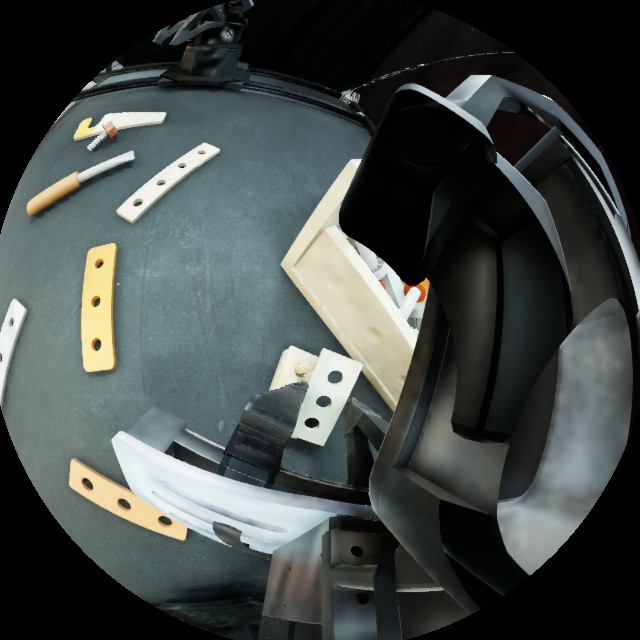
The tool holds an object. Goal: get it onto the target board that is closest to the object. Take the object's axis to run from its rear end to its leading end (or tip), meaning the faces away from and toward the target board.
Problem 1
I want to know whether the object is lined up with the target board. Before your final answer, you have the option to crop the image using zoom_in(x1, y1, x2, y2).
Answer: zoom_in(230, 330, 410, 510)
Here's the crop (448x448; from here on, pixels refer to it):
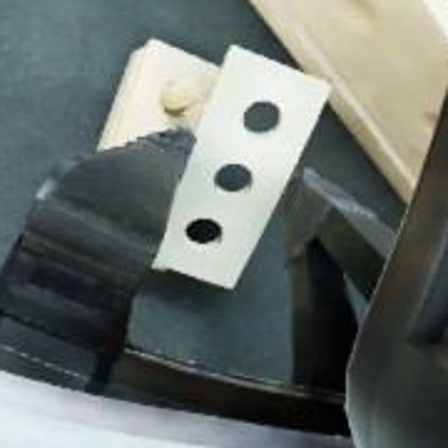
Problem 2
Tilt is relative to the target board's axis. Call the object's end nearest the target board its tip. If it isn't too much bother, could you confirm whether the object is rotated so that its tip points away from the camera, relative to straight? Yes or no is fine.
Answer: Yes
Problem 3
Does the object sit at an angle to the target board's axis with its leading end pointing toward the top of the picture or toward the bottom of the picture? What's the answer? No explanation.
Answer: up
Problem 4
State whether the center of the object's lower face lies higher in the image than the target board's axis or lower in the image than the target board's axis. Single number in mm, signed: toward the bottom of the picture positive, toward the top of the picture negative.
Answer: 4.0
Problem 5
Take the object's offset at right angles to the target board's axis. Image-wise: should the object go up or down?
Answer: Up
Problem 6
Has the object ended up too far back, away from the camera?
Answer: Yes
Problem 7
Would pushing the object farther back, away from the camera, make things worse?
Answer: Yes
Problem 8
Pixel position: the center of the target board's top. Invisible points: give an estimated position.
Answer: (157, 156)
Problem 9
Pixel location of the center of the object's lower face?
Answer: (231, 174)
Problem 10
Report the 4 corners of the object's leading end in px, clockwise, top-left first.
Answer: (231, 43), (330, 83), (231, 282), (139, 251)
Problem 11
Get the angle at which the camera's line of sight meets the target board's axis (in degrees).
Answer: 20
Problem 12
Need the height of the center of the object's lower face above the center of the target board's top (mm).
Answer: 21.1
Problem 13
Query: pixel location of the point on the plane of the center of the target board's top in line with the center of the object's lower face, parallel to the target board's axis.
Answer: (201, 172)
